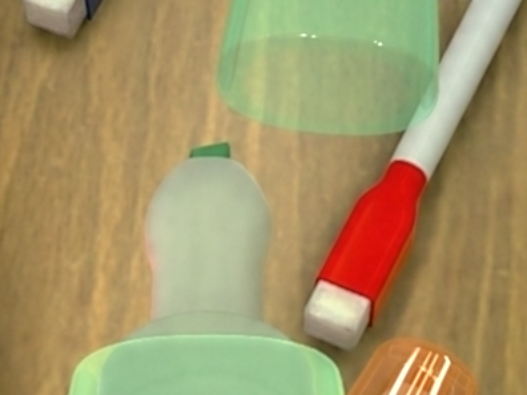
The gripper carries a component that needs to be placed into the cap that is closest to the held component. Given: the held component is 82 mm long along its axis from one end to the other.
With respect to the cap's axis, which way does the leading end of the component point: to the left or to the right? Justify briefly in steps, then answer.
Leading end at (210,144)
30 mm back along its center line: (207,356)
If it were straight, that would be at (172,367)
The difference has a component of 33.3 px to the right
At about 10.53 px/mm, that's 33.3 / 10.53 = 3.2 mm
Its tail end leans asin(3.2 / 30) = 6° that way, so its leading end points to the left
Answer: Left
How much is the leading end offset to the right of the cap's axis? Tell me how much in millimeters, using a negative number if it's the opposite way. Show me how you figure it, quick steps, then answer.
Leading end at (210,144), cap at (326,87)
Gap along the axis ≈ 10.7 mm
Pushed straight in, it lands at (222,76)
Its miss has a component of 104.6 px to the left
Scale that way ≈ 8.96 px/mm
Offset = 104.6 / 8.96 = 11.7 mm
Answer: -11.7
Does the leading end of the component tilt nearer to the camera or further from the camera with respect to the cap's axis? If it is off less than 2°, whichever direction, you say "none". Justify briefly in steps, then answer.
If it were straight, the component would be seen about 46° from end-on
It's seen about 42° from end-on
Its tail end leans 46 - 42 = 4° nearer to the camera, so its leading end points further from the camera
Answer: Further
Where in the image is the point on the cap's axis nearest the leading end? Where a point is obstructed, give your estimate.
(318,156)
